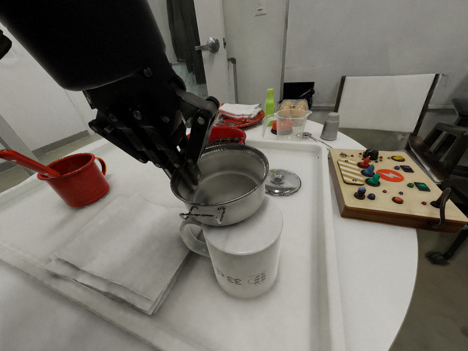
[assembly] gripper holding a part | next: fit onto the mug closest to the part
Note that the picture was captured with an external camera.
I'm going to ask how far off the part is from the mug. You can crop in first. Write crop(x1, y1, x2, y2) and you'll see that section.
crop(120, 141, 330, 351)
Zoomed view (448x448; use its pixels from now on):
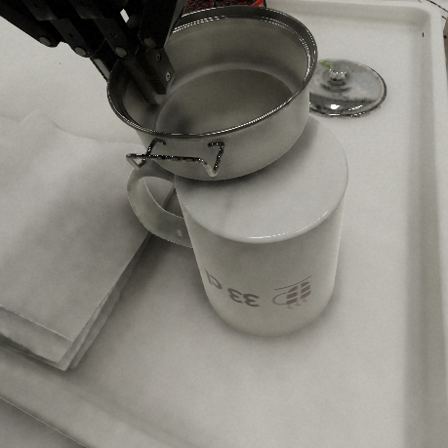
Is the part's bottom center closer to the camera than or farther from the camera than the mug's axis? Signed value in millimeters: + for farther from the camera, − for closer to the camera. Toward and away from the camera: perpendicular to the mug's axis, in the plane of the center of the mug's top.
31
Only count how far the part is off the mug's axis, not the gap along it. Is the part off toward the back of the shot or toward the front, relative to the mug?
Toward the back
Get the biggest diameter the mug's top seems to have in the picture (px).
174 px
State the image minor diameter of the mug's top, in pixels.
135 px
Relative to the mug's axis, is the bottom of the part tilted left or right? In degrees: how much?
right, 5°
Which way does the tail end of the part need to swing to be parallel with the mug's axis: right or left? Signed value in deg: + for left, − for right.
-5
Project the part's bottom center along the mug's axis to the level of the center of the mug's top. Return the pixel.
(226, 119)
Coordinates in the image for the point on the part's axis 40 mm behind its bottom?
(210, 54)
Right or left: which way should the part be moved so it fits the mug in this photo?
right
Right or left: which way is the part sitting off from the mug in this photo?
left
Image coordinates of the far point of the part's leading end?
(221, 67)
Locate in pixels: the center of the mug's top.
(259, 159)
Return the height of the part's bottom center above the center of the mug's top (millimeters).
4 mm
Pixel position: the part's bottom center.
(225, 114)
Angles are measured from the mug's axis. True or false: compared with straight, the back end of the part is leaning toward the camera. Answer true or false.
true
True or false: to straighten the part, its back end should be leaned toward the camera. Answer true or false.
false
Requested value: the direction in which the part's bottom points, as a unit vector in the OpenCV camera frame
[0.16, 0.77, 0.61]
